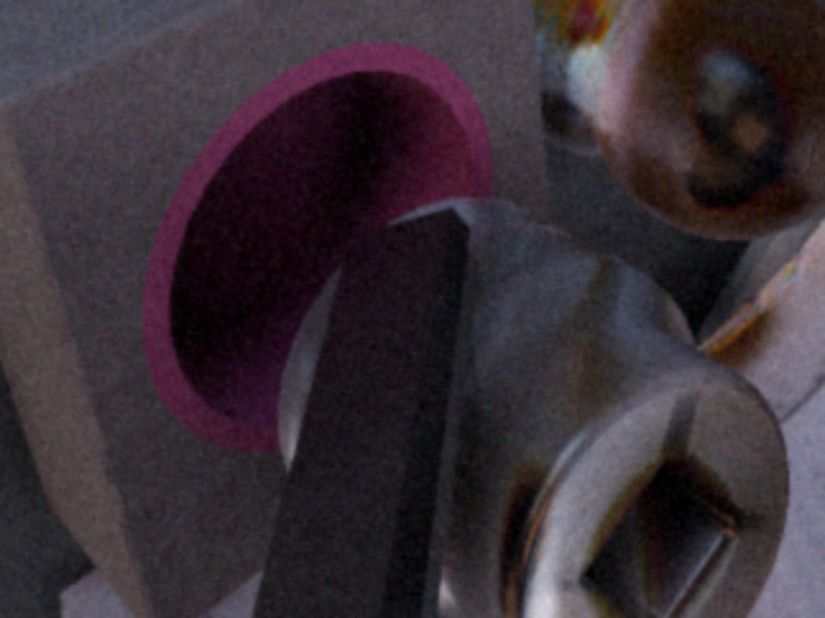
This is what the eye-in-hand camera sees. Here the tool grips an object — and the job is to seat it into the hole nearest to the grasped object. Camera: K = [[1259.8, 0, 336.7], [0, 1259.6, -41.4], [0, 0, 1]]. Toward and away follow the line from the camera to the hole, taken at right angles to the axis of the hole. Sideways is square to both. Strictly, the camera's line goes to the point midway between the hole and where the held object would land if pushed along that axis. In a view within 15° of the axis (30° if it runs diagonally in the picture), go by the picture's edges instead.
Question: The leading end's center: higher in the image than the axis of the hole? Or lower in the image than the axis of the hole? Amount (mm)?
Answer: 4.0 mm lower
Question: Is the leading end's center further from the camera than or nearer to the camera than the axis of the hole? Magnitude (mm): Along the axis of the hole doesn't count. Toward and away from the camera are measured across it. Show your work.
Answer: Leading end at (437, 368), hole at (335, 250)
Gap along the axis ≈ 9.8 mm
Pushed straight in, it lands at (384, 329)
Its miss has a component of 85.0 px further from the camera
Scale that way ≈ 5.47 px/mm
Offset = 85.0 / 5.47 = 15.5 mm
Answer: 15.5 mm further
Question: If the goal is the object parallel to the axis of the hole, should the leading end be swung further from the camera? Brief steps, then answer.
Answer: Leading end at (437, 368)
30 mm back along its center line: (606, 504)
If it were straight, that would be at (636, 518)
The difference has a component of 27.8 px nearer to the camera
At about 4.94 px/mm, that's 27.8 / 4.94 = 5.6 mm
Its back end leans asin(5.6 / 30) = 11° that way, so its leading end points further from the camera
Answer: No
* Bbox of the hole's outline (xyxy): [170, 70, 473, 426]
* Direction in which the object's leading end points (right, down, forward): [-0.48, -0.16, 0.86]
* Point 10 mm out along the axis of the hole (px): (389, 289)
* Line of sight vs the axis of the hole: 48°
